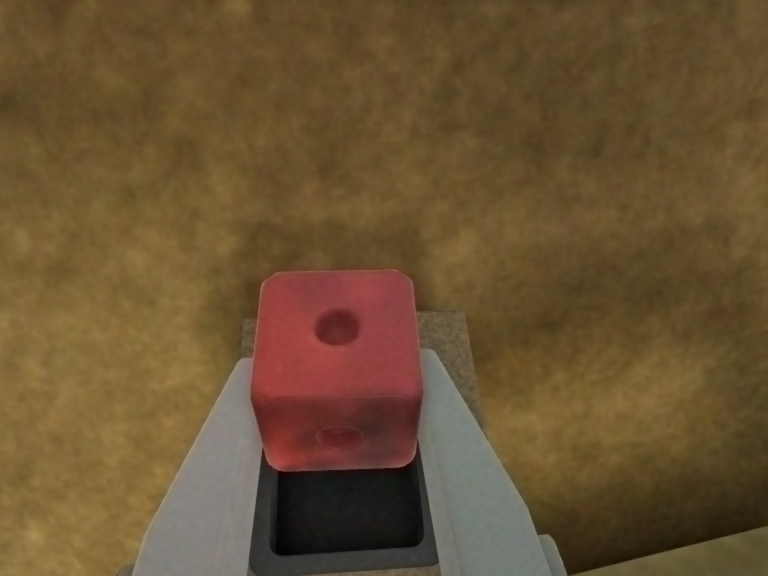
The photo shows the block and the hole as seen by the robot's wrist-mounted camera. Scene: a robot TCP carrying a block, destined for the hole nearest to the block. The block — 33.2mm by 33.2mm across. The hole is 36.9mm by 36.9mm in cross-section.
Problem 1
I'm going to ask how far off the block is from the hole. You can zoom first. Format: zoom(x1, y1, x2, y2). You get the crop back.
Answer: zoom(170, 236, 510, 576)
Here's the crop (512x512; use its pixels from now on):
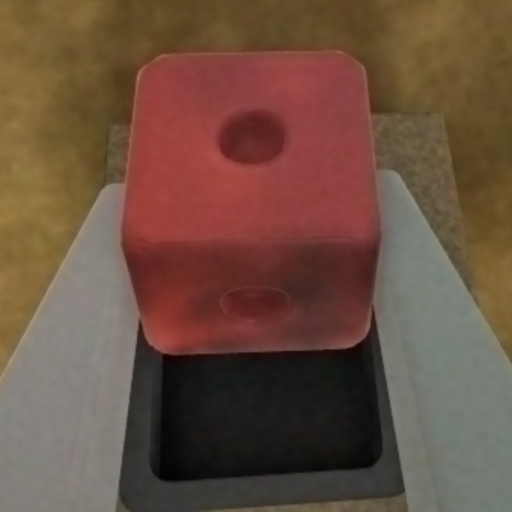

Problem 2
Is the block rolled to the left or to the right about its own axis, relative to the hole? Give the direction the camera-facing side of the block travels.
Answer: Left

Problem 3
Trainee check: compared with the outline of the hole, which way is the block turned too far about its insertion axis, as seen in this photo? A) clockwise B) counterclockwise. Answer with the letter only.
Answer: A

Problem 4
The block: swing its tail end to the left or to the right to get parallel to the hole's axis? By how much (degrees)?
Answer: Right, 1°

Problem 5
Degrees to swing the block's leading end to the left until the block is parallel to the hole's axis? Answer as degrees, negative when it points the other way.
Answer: 1

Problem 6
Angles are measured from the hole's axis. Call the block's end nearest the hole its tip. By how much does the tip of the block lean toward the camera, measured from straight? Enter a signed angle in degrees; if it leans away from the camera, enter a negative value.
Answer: 5°

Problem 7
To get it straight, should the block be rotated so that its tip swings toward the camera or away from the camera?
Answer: Away from the camera

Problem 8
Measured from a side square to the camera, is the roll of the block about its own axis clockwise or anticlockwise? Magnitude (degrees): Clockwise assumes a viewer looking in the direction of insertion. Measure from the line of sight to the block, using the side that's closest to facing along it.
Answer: Clockwise, 3°

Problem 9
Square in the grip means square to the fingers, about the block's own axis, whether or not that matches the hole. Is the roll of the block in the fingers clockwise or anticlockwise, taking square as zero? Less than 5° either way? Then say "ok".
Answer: ok

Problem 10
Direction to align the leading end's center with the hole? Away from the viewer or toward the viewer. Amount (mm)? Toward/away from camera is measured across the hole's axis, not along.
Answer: Toward, 10.4 mm

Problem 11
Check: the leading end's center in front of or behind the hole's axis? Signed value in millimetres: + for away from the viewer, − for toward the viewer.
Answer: 10.4

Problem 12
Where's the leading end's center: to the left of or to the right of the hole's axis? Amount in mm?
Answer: Left, 0.4 mm

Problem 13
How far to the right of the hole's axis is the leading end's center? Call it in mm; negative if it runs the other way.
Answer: -0.4
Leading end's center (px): (258, 260)
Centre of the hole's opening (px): (263, 359)
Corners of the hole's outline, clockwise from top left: (155, 263), (361, 253), (385, 467), (148, 483)
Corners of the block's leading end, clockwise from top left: (163, 180), (352, 175), (366, 352), (149, 360)
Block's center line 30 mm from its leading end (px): (252, 148)
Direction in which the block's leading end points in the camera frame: [-0.02, 0.66, 0.75]
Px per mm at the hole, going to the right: 6.0
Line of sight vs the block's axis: 30°
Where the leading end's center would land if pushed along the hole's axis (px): (259, 301)
